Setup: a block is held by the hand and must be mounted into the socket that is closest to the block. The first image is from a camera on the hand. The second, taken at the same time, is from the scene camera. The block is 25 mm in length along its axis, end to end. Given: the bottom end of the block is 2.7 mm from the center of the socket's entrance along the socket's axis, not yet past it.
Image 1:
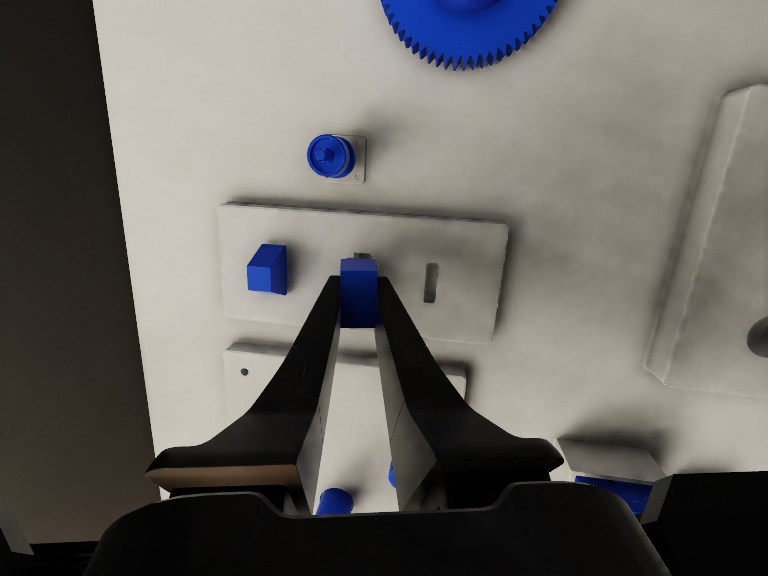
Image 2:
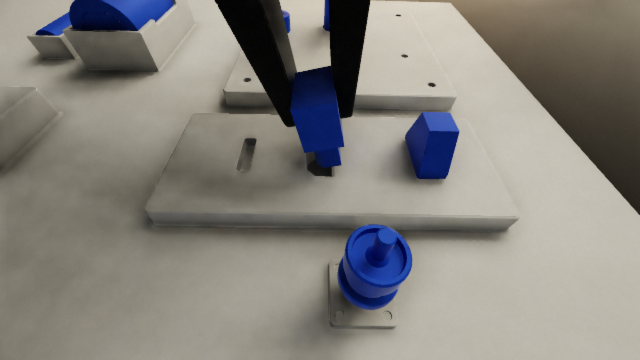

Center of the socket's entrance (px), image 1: [365, 275]
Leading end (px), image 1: [356, 277]
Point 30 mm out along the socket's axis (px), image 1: [349, 298]
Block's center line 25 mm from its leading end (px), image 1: [358, 299]
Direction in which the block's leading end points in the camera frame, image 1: [-0.09, -0.33, 0.94]
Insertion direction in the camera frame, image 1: [0.13, -0.28, 0.95]
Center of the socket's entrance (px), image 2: [320, 156]
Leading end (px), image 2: [328, 150]
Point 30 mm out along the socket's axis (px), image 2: [322, 80]
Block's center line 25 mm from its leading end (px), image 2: [313, 86]
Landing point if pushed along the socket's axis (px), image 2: [328, 155]
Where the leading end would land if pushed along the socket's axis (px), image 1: [357, 276]
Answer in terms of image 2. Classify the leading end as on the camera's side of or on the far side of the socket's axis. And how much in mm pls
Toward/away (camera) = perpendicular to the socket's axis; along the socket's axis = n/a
Far side, 1 mm
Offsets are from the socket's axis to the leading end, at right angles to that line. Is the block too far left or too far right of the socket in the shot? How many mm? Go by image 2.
Right, 3 mm
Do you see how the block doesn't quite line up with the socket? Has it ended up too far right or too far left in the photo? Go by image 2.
It's ended up too far right.
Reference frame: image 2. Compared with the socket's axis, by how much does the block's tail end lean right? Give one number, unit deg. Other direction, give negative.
-13
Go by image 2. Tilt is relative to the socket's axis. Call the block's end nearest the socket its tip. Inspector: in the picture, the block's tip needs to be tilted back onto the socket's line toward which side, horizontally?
Left
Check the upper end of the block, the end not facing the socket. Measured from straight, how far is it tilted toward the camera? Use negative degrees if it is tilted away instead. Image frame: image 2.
-2°
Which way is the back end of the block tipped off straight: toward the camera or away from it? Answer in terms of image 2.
The back end is tipped away from the camera.
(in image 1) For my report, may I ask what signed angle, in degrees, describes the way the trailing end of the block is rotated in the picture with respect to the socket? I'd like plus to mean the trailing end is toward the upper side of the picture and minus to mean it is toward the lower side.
-3°
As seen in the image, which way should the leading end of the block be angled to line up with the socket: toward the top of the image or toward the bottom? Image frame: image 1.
bottom
